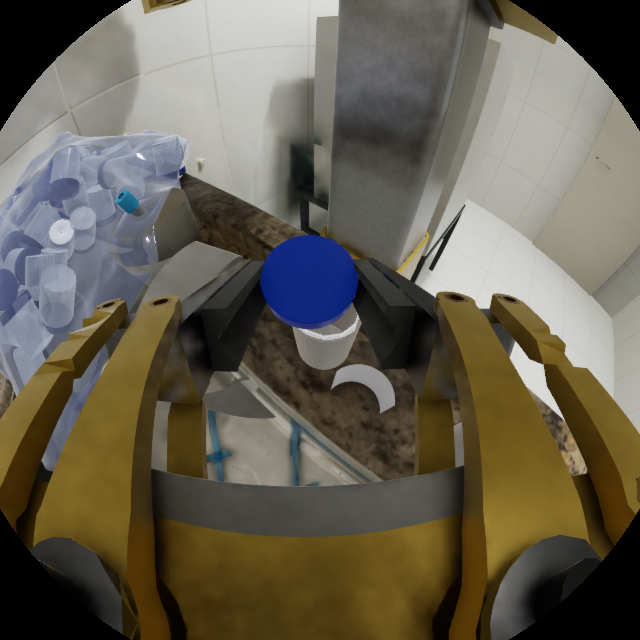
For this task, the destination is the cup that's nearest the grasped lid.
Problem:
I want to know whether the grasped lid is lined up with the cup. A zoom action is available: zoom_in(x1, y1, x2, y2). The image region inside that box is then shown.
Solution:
zoom_in(220, 190, 400, 370)
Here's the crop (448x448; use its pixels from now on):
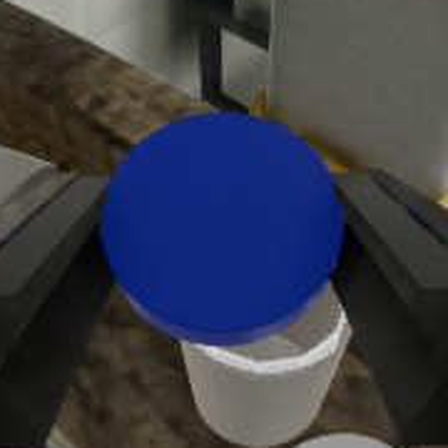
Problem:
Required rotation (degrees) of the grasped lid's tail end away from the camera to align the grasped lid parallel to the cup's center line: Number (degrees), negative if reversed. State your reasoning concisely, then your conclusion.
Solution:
If it were straight, the grasped lid would be seen about 38° from end-on
It's seen about 23° from end-on
Its tail end leans 38 - 23 = 15° nearer to the camera, so its leading end points further from the camera
Answer: +15
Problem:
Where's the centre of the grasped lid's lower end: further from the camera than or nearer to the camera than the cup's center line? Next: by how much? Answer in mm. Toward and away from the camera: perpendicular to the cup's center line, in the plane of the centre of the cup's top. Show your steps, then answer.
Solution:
Leading end at (222, 234), cup at (266, 290)
Gap along the axis ≈ 22.0 mm
Pushed straight on, it lands at (223, 294)
Its miss has a component of 5.3 px nearer to the camera
Scale that way ≈ 3.69 px/mm
Offset = 5.3 / 3.69 = 1.4 mm
Answer: 1.4 mm nearer
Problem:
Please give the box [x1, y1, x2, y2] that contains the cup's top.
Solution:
[181, 223, 350, 366]
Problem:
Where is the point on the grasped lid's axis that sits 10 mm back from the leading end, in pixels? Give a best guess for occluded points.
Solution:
(222, 213)
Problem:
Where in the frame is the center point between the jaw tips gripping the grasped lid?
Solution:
(221, 218)
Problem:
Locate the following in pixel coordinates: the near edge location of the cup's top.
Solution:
(265, 368)
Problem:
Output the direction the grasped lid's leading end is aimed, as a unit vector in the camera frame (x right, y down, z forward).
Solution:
[-0.03, 0.26, 0.97]
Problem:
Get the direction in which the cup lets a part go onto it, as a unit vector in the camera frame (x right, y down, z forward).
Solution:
[-0.02, 0.50, 0.87]
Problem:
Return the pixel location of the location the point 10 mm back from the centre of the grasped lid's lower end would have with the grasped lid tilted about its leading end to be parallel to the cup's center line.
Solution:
(221, 201)
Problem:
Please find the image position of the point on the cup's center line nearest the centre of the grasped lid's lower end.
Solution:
(271, 230)
